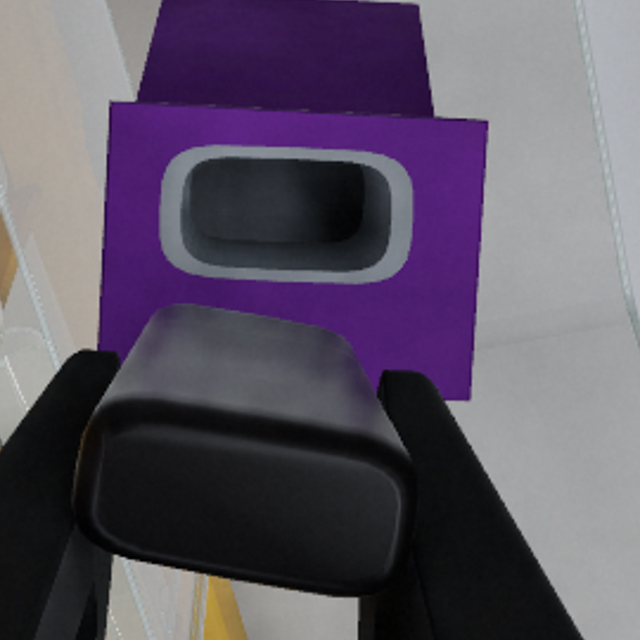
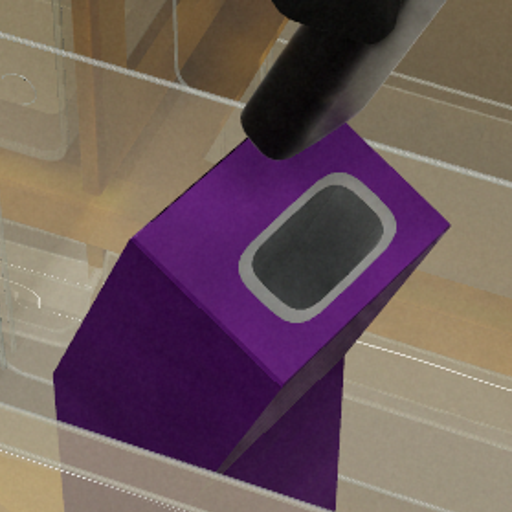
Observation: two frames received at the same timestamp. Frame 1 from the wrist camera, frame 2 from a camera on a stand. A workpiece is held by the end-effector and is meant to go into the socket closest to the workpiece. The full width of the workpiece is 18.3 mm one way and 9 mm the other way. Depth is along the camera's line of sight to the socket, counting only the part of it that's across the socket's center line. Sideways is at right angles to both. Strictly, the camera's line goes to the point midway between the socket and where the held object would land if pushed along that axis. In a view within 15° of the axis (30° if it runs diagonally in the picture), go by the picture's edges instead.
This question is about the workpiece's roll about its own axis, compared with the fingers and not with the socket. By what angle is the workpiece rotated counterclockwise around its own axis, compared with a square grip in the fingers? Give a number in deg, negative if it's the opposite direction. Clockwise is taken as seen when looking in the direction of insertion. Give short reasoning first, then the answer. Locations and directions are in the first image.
Across its leading end, its midline runs from (143, 343) to (351, 383)
Square in the fingers, that would run from (142, 356) to (352, 371)
So it's rolled about 7° clockwise
=> -7
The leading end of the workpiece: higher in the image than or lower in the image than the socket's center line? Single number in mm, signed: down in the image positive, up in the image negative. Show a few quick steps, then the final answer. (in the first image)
Leading end at (246, 363), socket at (285, 214)
Gap along the axis ≈ 14.4 mm
Pushed straight in, it lands at (245, 340)
Its miss has a component of 126.1 px down in the image
Scale that way ≈ 10.47 px/mm
Offset = 126.1 / 10.47 = 12.0 mm
=> 12.0
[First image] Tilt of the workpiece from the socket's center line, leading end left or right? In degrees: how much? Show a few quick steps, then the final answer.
Leading end at (246, 363)
50 mm back along its center line: (245, 472)
If it were straight, that would be at (253, 497)
The difference has a component of 8.5 px left
At about 17.5 px/mm, that's 8.5 / 17.5 = 0.5 mm
Its rear end leans asin(0.5 / 50) = 1° that way, so its leading end points right
=> right, 1°
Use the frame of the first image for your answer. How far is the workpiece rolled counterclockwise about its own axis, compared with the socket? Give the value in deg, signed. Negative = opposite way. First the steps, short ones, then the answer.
Across its leading end, its midline runs from (143, 343) to (351, 383)
Matched to the socket, that would run from (141, 357) to (352, 370)
So it's rolled about 7° clockwise
=> -7
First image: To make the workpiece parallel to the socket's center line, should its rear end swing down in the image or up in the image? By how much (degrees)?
down, 2°
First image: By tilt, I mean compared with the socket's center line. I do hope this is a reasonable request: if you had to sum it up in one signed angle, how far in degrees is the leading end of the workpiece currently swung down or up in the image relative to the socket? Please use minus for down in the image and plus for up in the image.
-2°
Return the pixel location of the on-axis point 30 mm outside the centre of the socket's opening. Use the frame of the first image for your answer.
(297, 239)
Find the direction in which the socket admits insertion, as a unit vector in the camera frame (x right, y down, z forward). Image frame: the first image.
[0.05, -0.06, 1.00]
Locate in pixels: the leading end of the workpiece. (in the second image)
(301, 112)
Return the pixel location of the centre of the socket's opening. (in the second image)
(318, 246)
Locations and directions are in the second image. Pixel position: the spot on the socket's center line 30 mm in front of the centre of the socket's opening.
(400, 134)
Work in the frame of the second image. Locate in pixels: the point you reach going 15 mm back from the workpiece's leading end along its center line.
(344, 52)
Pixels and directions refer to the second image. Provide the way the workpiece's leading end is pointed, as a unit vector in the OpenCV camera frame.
[-0.35, 0.36, 0.87]
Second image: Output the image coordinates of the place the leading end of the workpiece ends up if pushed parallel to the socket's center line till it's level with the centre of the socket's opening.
(266, 167)
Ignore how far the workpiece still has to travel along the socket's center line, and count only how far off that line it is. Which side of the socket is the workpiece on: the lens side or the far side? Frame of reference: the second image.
the far side
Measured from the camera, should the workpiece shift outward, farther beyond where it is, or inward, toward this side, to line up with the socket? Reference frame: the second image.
Inward
